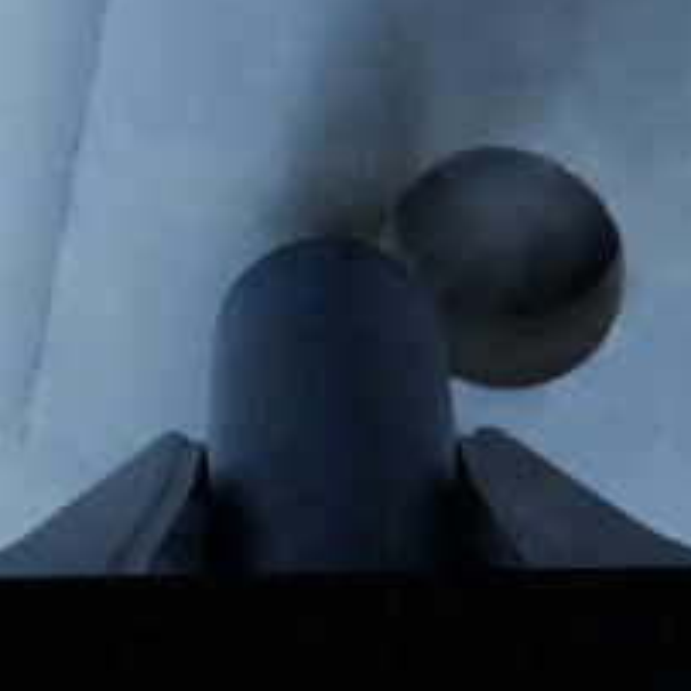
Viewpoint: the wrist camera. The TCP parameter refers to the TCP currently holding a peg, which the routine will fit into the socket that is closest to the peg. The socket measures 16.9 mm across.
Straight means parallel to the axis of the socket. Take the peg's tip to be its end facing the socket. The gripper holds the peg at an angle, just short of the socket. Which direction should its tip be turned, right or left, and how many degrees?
Right, 6.9 degrees

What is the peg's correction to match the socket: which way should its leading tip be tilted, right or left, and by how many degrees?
Right, 6.9 degrees

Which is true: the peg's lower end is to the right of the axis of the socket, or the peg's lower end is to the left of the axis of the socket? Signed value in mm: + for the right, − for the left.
-10.5

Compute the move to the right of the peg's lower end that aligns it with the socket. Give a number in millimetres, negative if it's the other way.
+10.5

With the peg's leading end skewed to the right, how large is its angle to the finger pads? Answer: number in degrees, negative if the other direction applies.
0.0

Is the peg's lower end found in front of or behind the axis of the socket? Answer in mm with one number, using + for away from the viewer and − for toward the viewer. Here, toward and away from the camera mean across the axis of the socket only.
+5.7

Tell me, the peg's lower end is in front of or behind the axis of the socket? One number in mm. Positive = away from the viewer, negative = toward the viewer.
+5.7
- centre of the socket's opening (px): (501,268)
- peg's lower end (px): (327,349)
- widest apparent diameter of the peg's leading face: 234 px
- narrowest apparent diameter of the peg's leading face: 227 px
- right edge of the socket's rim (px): (621,299)
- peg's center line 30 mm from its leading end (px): (333,552)
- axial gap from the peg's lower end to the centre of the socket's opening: 7.8 mm
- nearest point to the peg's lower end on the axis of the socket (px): (495,308)
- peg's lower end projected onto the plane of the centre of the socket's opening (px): (339,308)
